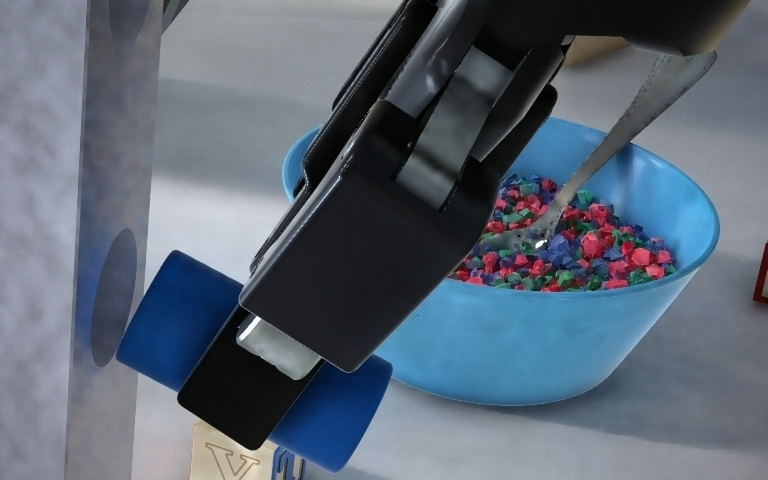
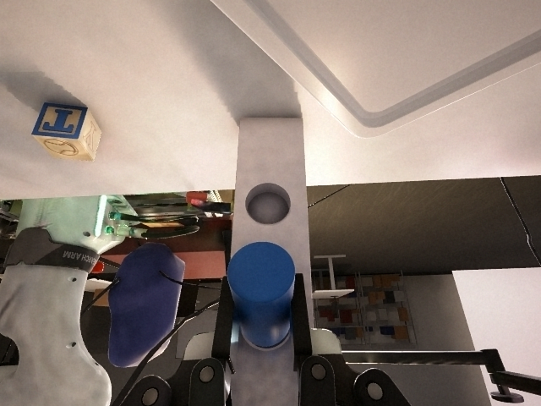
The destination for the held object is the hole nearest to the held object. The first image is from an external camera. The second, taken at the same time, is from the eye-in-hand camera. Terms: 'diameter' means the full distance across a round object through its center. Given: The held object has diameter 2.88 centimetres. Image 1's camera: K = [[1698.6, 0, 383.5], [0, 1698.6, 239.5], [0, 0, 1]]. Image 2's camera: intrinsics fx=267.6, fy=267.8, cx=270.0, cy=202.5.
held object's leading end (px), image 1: x=143, y=302
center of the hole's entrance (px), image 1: x=114, y=297
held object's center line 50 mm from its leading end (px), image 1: x=336, y=404
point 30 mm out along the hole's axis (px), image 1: x=241, y=322
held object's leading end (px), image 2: x=265, y=319
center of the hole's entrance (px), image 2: x=266, y=320
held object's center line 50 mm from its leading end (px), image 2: x=261, y=277
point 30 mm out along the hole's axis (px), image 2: x=265, y=320
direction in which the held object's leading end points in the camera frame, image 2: [0.02, 0.69, 0.72]
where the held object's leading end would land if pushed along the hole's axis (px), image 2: x=265, y=319
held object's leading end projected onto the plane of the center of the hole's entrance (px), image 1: x=115, y=297

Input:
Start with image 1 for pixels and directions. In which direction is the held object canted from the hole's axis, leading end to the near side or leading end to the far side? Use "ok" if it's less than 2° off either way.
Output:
near side

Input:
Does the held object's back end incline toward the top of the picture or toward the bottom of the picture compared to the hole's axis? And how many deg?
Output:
down, 17°

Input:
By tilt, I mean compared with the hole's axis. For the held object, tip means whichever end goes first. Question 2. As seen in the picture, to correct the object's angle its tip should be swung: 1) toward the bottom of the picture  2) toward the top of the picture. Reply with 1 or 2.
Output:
1

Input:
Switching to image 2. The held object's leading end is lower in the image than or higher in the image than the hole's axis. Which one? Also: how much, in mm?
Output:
higher, 0.2 mm
